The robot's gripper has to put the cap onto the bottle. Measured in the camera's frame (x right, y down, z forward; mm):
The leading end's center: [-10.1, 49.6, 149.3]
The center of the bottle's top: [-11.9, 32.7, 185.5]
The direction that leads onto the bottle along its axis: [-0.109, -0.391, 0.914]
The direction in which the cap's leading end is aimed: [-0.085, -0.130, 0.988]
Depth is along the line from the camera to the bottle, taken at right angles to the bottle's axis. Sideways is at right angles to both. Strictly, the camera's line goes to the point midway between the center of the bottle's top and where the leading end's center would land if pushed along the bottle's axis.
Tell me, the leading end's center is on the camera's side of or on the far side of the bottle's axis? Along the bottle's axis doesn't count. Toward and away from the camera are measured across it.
far side
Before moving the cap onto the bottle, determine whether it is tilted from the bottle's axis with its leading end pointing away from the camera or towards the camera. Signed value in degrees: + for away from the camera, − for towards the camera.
16
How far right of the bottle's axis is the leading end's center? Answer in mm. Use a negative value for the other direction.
-2.5
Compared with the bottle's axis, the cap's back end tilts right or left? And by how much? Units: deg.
left, 1°
